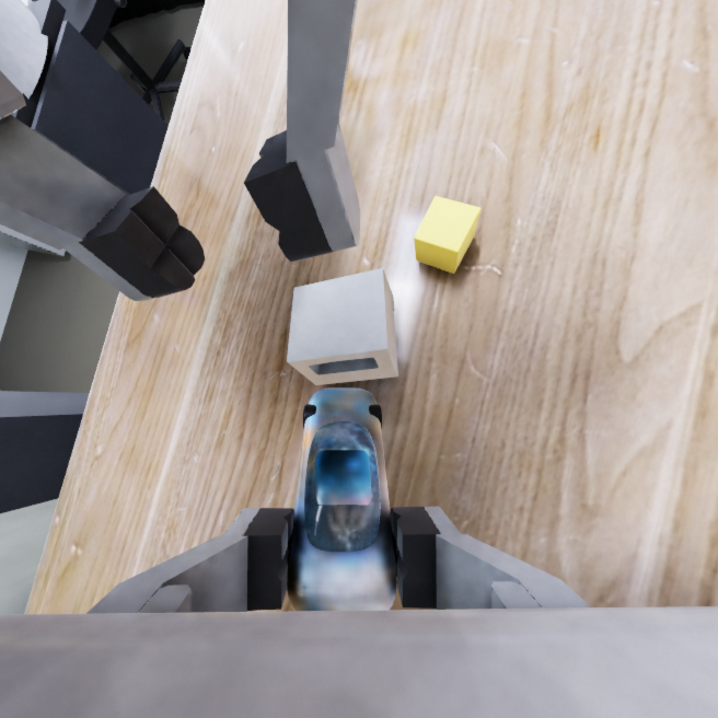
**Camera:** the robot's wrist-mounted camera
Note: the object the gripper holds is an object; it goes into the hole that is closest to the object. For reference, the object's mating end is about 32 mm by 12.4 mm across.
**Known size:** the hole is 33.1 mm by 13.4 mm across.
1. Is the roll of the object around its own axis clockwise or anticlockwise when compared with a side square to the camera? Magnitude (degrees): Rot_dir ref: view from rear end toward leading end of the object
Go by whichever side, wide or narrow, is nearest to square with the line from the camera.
0 deg
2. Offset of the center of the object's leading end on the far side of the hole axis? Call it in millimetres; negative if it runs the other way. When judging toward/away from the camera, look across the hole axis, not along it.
-4.4
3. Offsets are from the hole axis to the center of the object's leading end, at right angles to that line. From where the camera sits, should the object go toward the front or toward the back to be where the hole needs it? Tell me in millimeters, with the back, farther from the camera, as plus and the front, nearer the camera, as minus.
+4.4 mm
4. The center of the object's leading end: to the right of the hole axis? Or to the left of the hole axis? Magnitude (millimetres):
Left, 0.2 mm
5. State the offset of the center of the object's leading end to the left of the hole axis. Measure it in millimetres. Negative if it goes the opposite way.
0.2
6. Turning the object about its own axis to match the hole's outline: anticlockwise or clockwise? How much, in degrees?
Anticlockwise, 18 deg
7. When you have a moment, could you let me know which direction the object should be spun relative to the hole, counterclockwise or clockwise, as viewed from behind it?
Counterclockwise
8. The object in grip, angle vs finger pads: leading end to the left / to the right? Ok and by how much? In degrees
0 deg
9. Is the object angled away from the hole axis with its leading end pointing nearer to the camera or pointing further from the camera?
Further
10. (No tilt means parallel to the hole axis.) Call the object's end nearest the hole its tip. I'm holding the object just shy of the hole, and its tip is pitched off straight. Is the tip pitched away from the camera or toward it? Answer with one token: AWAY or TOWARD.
AWAY
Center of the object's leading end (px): [342, 388]
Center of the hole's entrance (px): [343, 366]
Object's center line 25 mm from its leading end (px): [342, 437]
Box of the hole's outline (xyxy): [306, 356, 379, 375]
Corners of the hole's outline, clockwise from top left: [306, 365], [373, 356], [379, 367], [317, 375]
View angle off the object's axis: 50 deg
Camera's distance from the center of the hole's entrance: 13.2 cm
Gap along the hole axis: 13.0 mm
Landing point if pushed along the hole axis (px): [343, 362]
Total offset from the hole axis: 4.5 mm
